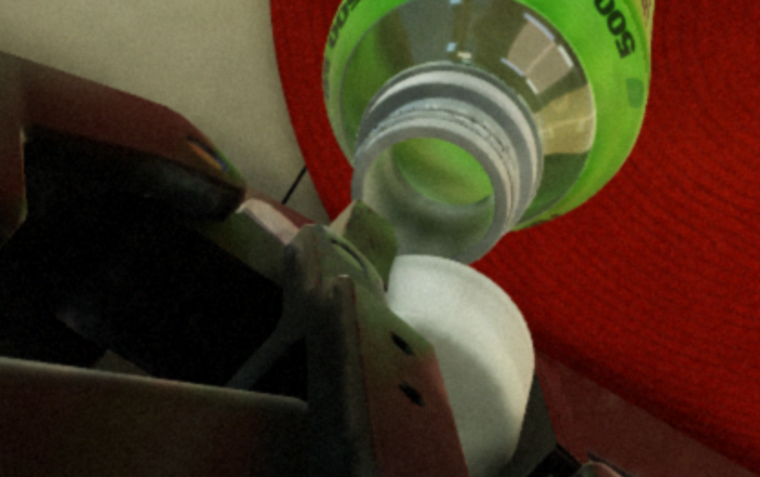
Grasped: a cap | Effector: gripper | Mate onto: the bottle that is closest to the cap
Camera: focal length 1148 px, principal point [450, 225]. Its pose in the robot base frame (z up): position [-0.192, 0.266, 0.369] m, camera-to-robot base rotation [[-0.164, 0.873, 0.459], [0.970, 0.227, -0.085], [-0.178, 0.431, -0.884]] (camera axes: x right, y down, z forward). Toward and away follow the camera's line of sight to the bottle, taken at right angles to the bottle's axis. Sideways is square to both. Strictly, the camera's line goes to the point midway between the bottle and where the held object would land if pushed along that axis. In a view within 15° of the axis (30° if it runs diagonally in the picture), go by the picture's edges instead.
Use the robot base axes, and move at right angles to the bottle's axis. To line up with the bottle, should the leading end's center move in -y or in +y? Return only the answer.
-y
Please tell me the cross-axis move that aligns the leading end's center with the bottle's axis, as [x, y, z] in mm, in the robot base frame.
[-8.3, -6.8, 0.0]
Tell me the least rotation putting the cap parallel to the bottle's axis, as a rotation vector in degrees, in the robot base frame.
[0, 1, 0]
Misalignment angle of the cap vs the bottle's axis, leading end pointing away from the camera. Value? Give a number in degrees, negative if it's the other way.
1
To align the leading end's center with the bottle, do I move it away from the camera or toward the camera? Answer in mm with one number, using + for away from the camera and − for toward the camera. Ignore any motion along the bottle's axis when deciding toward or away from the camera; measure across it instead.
-6.8
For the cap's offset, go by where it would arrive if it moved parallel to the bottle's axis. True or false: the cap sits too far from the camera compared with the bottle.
True
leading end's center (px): [427, 348]
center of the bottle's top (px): [428, 200]
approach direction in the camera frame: [0.18, -0.43, 0.88]
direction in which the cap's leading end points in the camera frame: [0.17, -0.42, 0.89]
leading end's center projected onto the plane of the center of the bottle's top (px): [461, 256]
